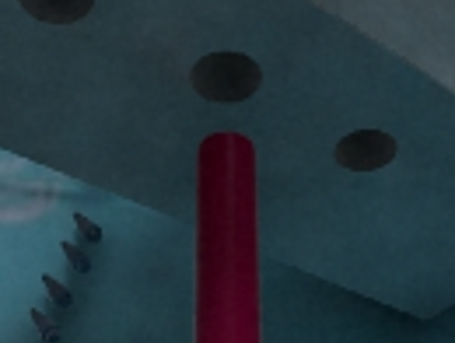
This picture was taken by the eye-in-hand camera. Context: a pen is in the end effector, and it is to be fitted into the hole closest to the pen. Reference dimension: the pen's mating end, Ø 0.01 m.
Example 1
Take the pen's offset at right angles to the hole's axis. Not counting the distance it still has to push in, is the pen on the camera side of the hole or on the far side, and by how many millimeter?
On the far side, 3.9 mm.

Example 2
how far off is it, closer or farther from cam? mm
farther, 3.9 mm

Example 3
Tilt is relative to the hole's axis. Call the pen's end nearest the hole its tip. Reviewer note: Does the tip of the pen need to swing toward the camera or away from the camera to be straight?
The tip needs to swing 7° away from the camera.
